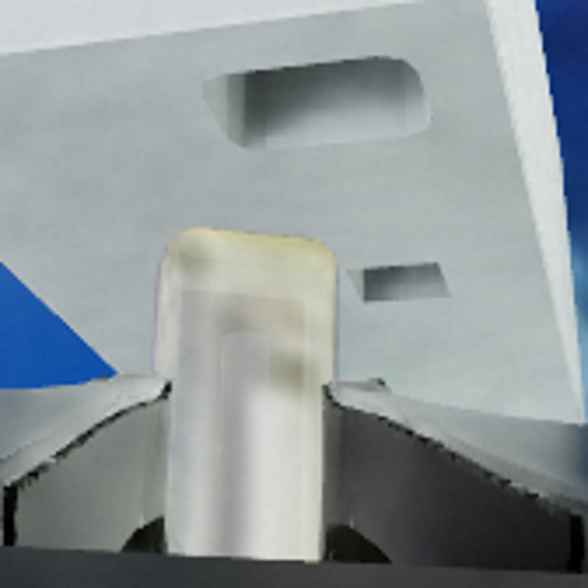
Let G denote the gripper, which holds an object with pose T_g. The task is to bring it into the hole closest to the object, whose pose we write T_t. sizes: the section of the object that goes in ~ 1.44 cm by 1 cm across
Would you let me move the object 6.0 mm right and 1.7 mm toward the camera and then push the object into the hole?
Not yet. Swing the object's tail end 4 degrees toward the camera, pivoting on its leading end. Roll it 26 degrees counterclockwise, as seen from its tail end. Then make that move, and guide it straight in.
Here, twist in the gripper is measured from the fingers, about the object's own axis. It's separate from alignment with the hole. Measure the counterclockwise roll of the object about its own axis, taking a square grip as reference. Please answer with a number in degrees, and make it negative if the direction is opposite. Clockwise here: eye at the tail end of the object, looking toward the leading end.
-9
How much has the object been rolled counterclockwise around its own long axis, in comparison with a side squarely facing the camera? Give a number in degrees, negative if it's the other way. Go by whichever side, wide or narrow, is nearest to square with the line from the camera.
-10
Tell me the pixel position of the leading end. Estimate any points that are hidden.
[246, 243]
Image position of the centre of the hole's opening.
[317, 106]
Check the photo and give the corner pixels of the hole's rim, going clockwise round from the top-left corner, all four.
[190, 78], [411, 52], [437, 133], [236, 153]
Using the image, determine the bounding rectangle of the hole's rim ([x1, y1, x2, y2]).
[190, 52, 437, 153]
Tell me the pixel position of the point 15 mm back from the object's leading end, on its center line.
[240, 420]
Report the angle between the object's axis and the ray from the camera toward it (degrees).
70
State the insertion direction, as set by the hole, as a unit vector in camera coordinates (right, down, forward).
[0.04, -0.88, 0.48]
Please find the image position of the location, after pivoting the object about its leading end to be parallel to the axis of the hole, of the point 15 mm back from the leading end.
[242, 417]
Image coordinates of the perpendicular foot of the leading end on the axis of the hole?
[318, 236]
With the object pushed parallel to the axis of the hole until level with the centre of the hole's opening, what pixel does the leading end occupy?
[249, 114]
